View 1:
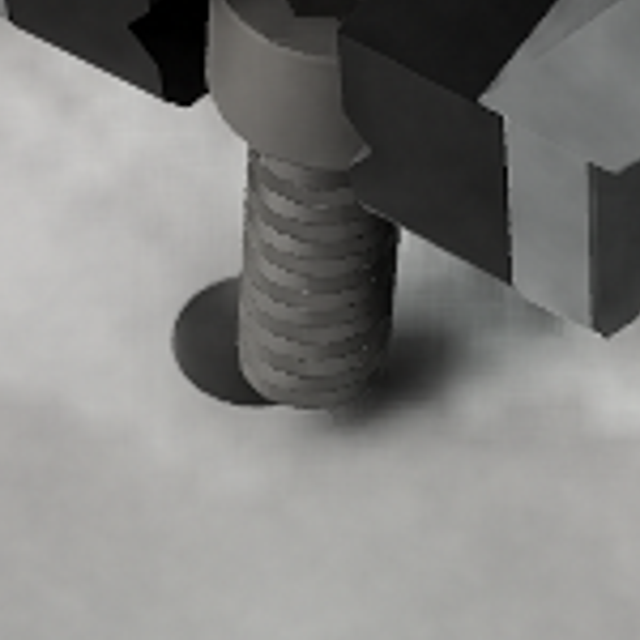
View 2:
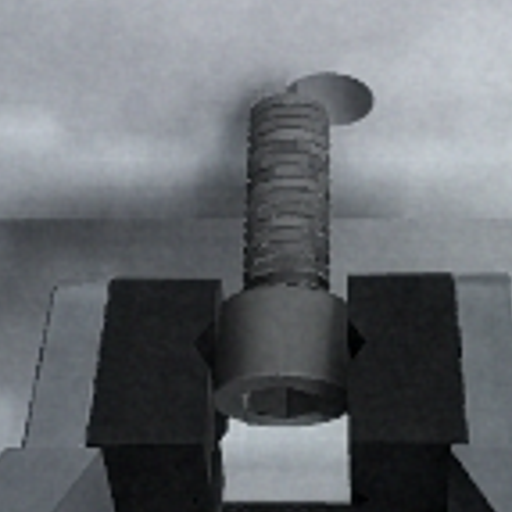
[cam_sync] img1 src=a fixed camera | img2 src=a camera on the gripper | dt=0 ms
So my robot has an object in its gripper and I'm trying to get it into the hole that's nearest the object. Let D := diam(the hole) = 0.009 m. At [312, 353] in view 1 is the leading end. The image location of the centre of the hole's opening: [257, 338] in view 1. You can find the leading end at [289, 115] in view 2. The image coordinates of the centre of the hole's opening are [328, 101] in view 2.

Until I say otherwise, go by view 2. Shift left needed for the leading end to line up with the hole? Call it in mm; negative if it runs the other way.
-4
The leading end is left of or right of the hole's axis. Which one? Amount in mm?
left, 4 mm
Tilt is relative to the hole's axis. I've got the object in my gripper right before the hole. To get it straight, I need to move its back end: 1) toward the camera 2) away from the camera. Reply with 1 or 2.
1
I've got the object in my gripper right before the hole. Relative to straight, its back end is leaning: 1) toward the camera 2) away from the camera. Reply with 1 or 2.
2
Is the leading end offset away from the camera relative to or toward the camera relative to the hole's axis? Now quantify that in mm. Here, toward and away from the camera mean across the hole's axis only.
0 mm
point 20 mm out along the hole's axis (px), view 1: [255, 100]
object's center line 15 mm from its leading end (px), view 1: [327, 158]
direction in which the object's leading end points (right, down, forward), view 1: [-0.12, 0.67, 0.73]
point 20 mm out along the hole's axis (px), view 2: [325, 282]
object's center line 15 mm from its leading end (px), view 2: [286, 257]
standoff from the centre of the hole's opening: 2 mm
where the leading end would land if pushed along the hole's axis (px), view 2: [290, 99]
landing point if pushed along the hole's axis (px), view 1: [312, 375]
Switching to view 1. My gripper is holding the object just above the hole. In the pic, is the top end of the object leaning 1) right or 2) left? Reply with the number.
1
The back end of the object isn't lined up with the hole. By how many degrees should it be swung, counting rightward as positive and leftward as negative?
-3°
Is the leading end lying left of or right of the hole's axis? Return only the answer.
right
